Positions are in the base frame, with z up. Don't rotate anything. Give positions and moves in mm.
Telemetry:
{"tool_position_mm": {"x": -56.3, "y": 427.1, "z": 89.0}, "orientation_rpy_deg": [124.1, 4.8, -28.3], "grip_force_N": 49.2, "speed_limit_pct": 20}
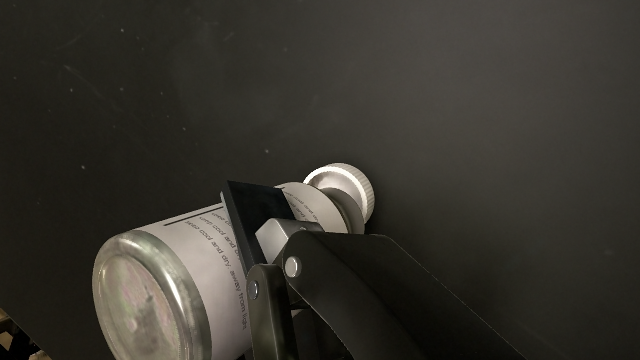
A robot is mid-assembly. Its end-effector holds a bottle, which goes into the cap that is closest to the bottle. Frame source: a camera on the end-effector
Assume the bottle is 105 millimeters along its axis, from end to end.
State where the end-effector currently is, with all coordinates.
{"x": -56.3, "y": 427.1, "z": 89.0}
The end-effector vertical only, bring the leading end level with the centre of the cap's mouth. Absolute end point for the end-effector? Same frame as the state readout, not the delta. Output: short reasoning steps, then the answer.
Now at {"x": -56.3, "y": 427.1, "z": 89.0}
Move by {"x": 0.0, "y": 0.0, "z": -16.6}
x: -56.3 + 0.0 = -56.3
y: 427.1 + 0.0 = 427.1
z: 89.0 - 16.6 = 72.4
Final answer: {"x": -56.3, "y": 427.1, "z": 72.4}
